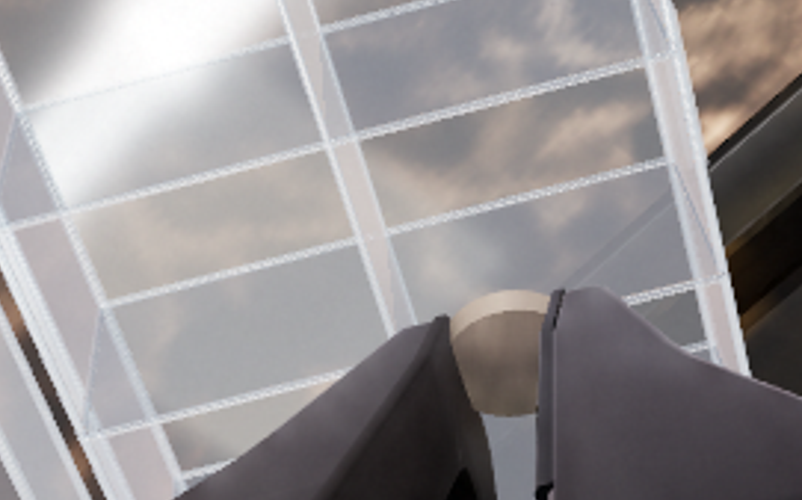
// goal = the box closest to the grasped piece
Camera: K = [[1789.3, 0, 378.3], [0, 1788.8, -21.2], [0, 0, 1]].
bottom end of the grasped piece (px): (510, 334)
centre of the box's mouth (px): (531, 212)
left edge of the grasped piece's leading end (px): (441, 347)
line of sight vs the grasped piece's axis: 42.7°
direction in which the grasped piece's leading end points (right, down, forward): [-0.04, -0.52, 0.86]
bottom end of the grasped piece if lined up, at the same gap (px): (548, 280)
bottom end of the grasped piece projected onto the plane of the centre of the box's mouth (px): (495, 264)
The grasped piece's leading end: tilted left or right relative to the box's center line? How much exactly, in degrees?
2.5° right
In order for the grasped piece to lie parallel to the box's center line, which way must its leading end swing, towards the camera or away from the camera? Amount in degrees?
2.4° away
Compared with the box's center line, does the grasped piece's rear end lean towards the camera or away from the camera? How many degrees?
2.4° away
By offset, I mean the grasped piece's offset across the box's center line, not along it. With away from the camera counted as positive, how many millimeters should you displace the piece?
-4.8 mm
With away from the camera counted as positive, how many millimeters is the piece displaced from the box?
4.8 mm
